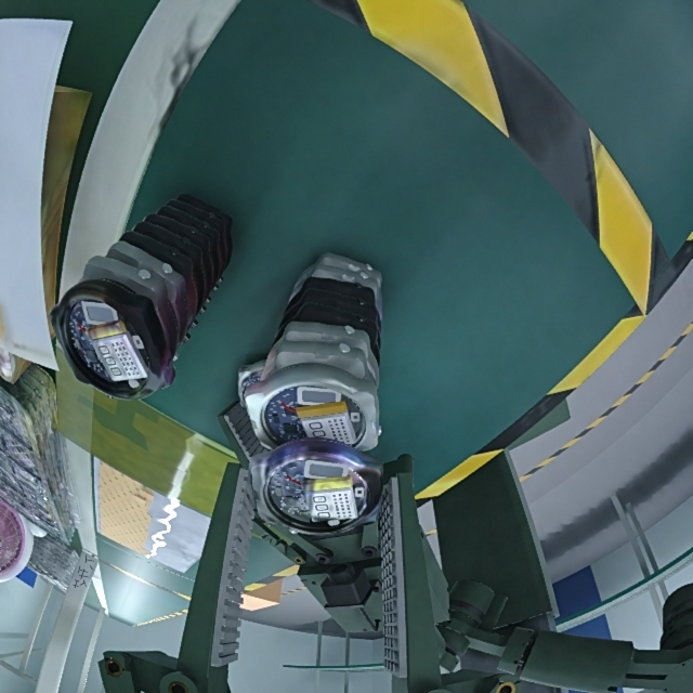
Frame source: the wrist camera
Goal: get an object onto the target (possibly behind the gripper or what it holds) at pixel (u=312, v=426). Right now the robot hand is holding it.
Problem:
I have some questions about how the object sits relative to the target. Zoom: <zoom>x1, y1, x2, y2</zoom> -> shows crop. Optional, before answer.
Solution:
<zoom>200, 300, 450, 550</zoom>
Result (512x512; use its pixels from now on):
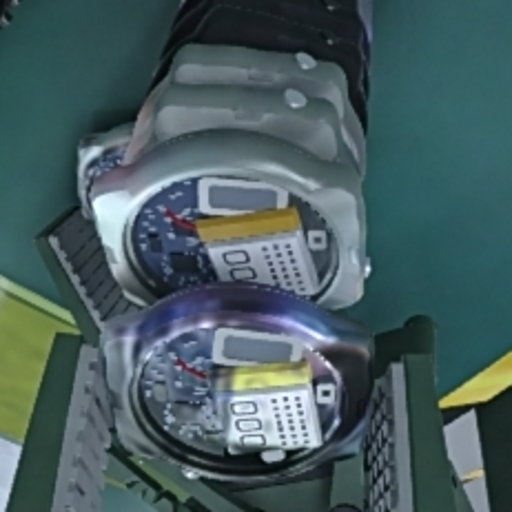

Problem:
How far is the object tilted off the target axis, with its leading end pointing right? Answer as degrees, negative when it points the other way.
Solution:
-1

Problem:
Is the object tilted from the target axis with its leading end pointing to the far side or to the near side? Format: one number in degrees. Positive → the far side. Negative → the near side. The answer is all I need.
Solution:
14

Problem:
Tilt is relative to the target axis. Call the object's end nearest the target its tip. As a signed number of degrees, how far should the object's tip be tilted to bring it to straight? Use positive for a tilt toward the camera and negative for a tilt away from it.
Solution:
+14°

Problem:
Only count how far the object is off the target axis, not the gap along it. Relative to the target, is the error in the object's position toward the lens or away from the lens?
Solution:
Away from the lens

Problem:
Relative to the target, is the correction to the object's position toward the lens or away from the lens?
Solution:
Toward the lens

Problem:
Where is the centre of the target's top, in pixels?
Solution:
(230, 259)

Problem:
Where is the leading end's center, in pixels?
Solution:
(240, 372)

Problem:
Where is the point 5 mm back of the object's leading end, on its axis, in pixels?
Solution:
(238, 391)

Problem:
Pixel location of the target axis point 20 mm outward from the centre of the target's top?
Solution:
(218, 354)

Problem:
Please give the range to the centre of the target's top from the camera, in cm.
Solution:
12.1 cm

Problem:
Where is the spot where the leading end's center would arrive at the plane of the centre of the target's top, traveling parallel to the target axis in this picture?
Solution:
(244, 328)

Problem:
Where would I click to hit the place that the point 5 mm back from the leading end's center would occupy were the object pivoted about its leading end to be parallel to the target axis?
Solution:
(238, 395)
